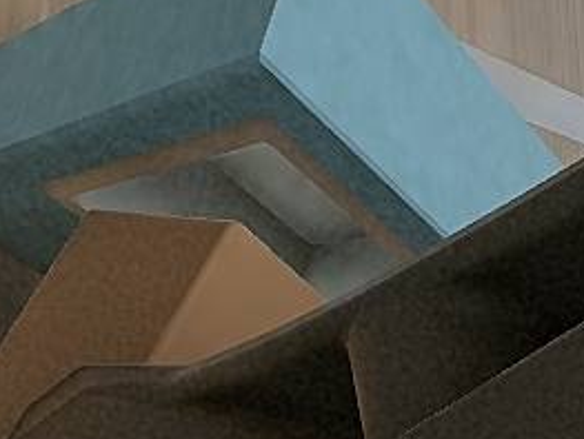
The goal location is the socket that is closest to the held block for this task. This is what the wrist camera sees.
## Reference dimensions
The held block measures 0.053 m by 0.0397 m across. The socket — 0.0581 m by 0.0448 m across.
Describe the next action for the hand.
Swing the held block's back end 13° to the right and 8° toward the viewer, pivoting on its leading end. Move the held block 5.7 mm away from the viewer. Then slide it straight in.

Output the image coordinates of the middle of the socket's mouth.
[276, 266]

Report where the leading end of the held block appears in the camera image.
[268, 307]

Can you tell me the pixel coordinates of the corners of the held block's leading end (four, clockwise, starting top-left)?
[88, 205], [236, 216], [456, 415], [289, 369]

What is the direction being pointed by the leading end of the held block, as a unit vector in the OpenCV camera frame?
[0.50, -0.83, 0.24]

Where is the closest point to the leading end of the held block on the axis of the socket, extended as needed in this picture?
[260, 319]

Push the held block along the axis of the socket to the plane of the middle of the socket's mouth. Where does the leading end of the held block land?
[284, 253]
